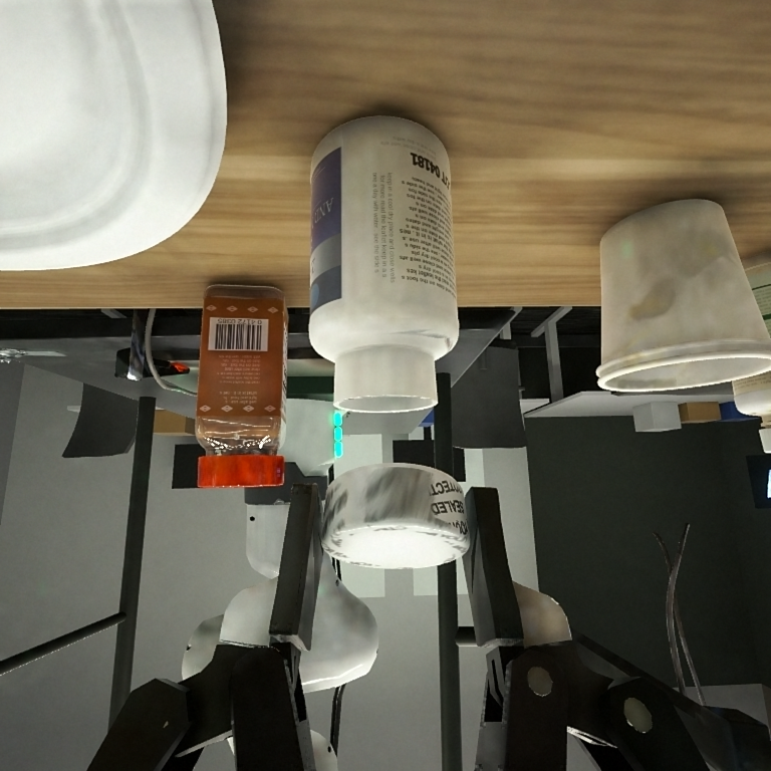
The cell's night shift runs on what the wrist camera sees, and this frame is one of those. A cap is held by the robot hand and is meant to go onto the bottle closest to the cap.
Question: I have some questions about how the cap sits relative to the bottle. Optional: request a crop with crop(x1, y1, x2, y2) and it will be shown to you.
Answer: crop(310, 340, 530, 560)
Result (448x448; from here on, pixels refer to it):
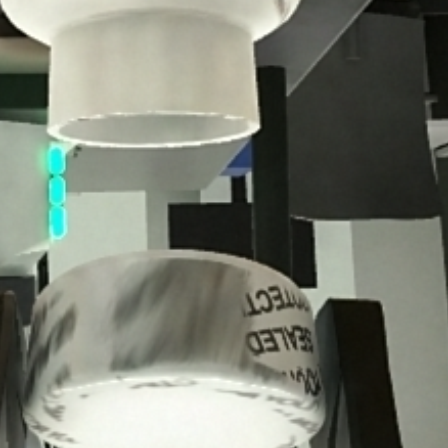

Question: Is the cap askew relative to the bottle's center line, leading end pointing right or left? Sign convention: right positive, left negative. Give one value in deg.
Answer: 1

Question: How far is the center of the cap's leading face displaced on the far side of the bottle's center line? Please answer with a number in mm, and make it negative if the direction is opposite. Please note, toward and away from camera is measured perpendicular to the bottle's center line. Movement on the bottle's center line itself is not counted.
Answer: -1

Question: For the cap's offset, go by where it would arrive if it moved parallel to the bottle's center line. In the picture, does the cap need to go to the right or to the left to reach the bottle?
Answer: It needs to go to the left.

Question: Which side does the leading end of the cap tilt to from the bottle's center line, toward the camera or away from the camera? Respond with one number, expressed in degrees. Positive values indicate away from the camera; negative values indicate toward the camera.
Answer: 26

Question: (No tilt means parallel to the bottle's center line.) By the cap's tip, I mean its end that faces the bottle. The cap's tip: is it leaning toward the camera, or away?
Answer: away

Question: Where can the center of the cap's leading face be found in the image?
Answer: (171,308)

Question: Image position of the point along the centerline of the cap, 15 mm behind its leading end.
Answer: (172,416)

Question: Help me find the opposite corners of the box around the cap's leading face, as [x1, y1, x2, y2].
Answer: [33, 245, 310, 358]

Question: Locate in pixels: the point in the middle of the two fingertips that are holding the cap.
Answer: (171,308)

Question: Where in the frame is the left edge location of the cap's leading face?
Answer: (34,308)

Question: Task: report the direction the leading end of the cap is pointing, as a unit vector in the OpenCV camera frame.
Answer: [0.01, -0.79, 0.61]

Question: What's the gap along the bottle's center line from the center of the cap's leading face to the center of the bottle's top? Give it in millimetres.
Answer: 26 mm

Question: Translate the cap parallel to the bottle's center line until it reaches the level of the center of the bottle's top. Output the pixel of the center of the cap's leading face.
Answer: (167,130)
